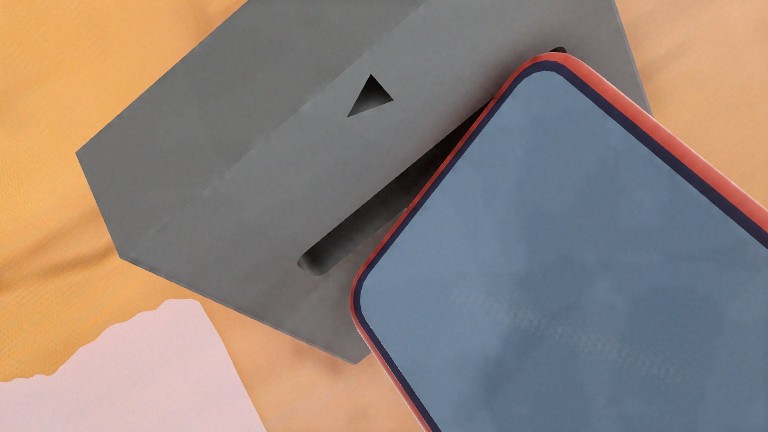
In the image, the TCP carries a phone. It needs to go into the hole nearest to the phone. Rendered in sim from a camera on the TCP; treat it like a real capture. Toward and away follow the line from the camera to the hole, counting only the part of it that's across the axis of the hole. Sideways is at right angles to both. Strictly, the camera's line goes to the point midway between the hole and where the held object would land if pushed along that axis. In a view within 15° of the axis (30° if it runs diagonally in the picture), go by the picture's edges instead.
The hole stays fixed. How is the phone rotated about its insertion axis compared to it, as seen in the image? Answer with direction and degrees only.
counterclockwise 16 degrees

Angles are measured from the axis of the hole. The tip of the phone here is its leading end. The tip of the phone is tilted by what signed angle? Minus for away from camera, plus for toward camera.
-4°

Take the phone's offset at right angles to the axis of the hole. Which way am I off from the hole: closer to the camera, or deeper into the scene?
Closer to the camera.

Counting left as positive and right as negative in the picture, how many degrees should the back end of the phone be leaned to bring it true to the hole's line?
3°

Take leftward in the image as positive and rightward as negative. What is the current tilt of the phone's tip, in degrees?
3°
